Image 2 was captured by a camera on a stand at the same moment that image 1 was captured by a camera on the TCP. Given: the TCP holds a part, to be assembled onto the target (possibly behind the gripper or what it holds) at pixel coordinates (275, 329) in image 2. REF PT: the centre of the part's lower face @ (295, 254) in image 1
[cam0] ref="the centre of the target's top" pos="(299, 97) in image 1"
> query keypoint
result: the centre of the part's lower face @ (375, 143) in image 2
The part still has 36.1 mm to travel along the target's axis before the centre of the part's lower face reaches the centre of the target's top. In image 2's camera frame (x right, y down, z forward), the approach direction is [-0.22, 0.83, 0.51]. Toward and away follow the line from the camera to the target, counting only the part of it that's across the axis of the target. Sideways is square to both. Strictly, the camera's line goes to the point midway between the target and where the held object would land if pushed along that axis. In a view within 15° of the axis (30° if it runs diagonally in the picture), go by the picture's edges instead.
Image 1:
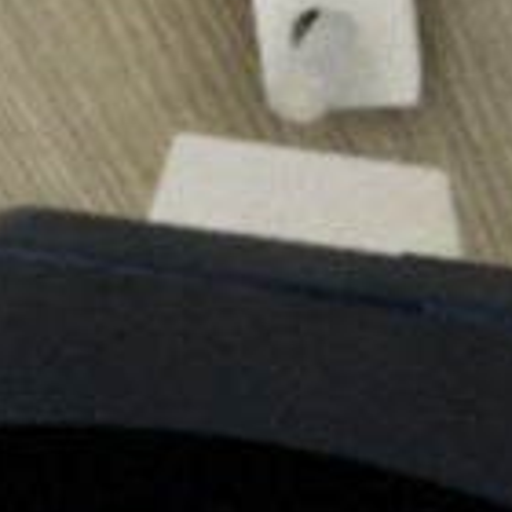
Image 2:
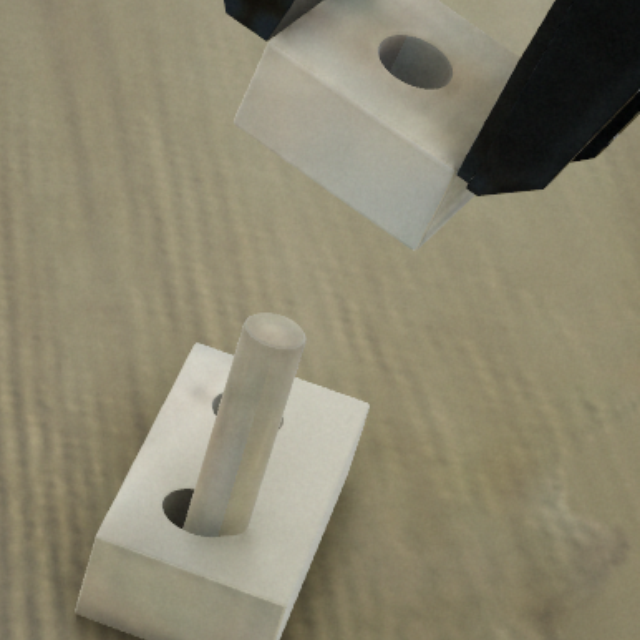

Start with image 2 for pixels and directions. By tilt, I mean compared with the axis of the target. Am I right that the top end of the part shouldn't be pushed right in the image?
Yes

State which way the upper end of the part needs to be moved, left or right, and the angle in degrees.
Left, 7 degrees

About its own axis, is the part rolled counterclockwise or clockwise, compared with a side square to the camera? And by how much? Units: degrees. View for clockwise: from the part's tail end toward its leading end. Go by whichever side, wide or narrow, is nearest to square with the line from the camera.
clockwise, 15°

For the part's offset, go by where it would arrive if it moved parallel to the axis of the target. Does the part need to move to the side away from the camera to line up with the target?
Yes

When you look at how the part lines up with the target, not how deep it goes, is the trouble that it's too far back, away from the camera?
No

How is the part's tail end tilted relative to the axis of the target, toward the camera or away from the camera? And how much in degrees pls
toward, 10°

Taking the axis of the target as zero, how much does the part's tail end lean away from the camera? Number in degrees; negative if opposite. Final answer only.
-10
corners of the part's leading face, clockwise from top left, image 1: (172, 128), (451, 166), (403, 366), (157, 331)
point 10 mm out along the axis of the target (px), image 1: (286, 122)
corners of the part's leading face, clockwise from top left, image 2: (229, 124), (338, 38), (516, 160), (414, 254)
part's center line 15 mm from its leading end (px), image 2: (415, 60)
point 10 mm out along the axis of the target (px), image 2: (293, 270)
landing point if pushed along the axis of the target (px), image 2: (306, 362)
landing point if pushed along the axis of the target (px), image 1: (341, 130)

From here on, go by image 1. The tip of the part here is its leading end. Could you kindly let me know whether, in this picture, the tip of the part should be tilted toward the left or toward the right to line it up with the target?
The tip should be tilted toward the right.
